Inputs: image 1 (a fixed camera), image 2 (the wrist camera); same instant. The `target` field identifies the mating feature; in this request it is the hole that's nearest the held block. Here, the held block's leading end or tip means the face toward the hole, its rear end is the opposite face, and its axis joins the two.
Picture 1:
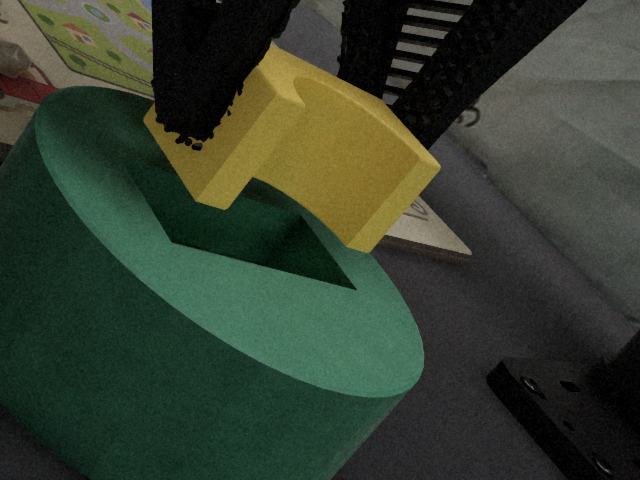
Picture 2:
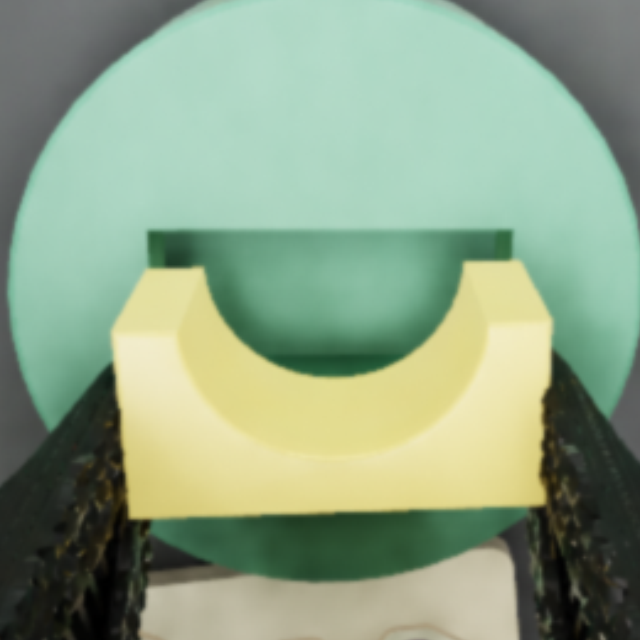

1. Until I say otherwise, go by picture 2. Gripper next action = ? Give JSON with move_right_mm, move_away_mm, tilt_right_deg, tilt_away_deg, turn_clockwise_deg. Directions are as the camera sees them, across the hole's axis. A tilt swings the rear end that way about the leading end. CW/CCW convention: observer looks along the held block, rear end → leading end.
{"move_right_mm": -0.6, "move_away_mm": -2.0, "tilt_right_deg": 1, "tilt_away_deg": 1, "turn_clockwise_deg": 1}
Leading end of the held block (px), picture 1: [260, 192]
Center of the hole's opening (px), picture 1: [244, 227]
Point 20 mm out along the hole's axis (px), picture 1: [294, 160]
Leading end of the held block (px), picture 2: [336, 345]
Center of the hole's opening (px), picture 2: [332, 314]
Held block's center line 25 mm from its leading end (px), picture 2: [336, 412]
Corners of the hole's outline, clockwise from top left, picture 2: [146, 229], [513, 229], [504, 392], [156, 396]
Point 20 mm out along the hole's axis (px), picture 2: [333, 362]
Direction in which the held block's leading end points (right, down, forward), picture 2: [-0.05, -0.30, 0.95]
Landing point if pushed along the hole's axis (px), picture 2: [336, 324]
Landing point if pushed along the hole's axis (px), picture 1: [239, 221]
